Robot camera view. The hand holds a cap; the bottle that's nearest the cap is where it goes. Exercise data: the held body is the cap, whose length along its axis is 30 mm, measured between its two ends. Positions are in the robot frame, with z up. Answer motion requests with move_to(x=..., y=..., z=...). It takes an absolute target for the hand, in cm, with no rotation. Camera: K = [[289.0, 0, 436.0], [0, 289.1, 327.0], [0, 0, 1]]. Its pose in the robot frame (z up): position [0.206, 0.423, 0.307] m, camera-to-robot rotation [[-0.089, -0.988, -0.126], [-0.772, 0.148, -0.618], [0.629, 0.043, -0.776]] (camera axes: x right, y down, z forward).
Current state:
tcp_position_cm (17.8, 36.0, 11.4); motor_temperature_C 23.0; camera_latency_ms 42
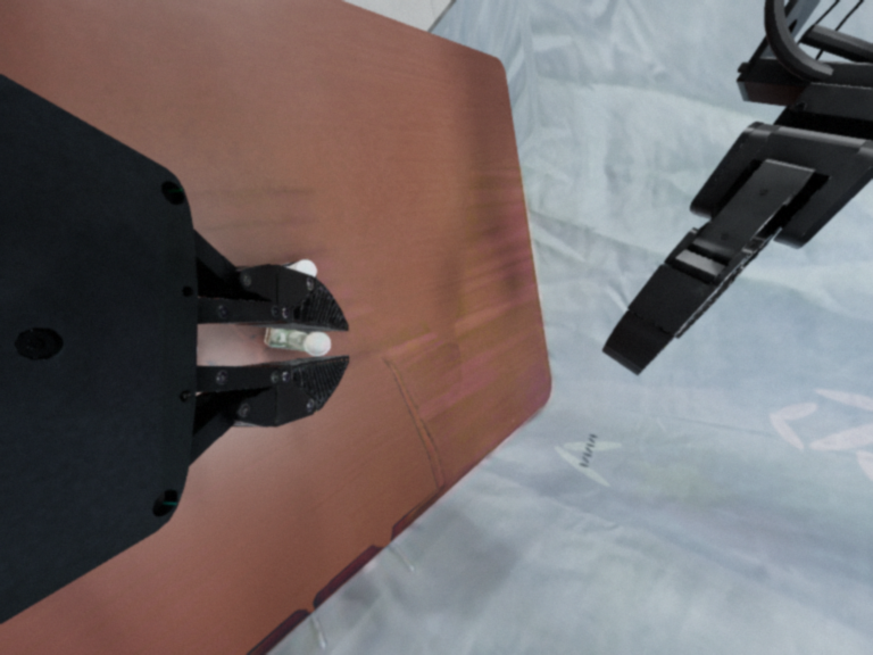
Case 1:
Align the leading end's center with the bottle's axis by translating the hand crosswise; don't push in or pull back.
move_to(x=17.8, y=36.0, z=11.4)
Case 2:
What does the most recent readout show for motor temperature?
23.0 C
